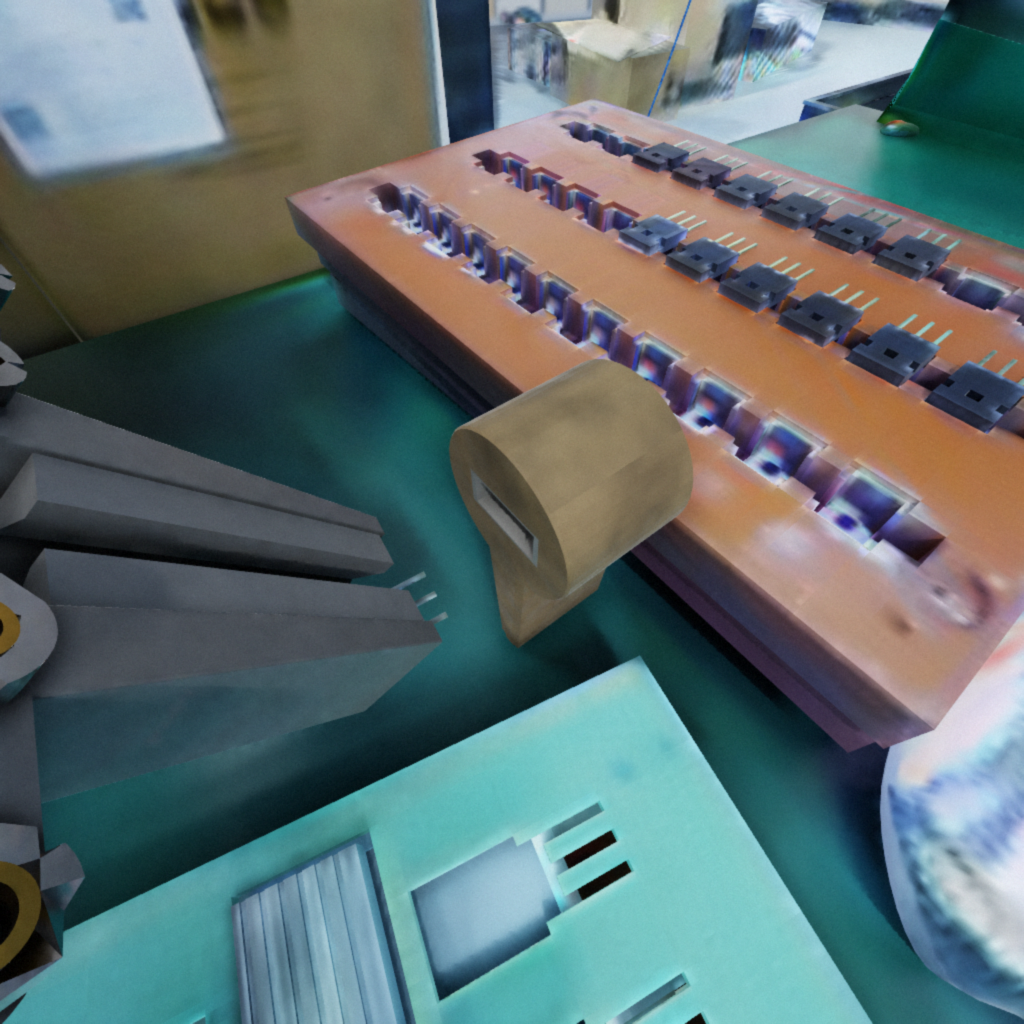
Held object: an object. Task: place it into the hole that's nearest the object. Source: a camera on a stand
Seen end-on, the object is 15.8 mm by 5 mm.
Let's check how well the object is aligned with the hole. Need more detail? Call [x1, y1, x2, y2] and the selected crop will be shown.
[360, 420, 570, 630]
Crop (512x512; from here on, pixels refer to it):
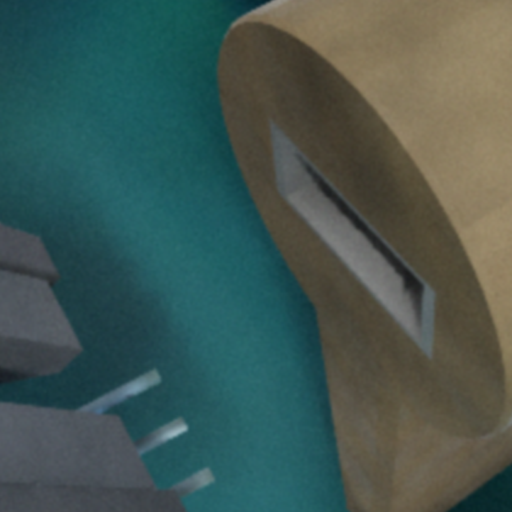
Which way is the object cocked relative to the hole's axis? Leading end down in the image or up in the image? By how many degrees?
Down, 5°
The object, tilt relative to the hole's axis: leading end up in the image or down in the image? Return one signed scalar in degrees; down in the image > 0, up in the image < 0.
5
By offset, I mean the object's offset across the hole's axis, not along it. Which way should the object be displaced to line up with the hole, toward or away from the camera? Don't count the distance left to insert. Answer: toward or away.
toward
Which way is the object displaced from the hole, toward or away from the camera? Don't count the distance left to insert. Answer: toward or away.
away
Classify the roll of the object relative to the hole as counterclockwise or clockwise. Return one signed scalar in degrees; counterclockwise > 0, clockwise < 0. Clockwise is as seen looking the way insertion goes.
-4
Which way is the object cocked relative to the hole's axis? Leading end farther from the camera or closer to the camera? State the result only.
Closer
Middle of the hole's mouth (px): (349, 237)
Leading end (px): (184, 422)
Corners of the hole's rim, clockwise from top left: (279, 132), (423, 285), (421, 344), (286, 197)
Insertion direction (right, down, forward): [0.80, -0.49, 0.35]
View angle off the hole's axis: 71°
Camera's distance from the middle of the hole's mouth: 10.7 cm
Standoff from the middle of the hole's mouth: 18 mm
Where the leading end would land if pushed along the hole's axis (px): (350, 316)
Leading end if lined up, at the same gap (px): (166, 351)
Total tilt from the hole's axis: 8°
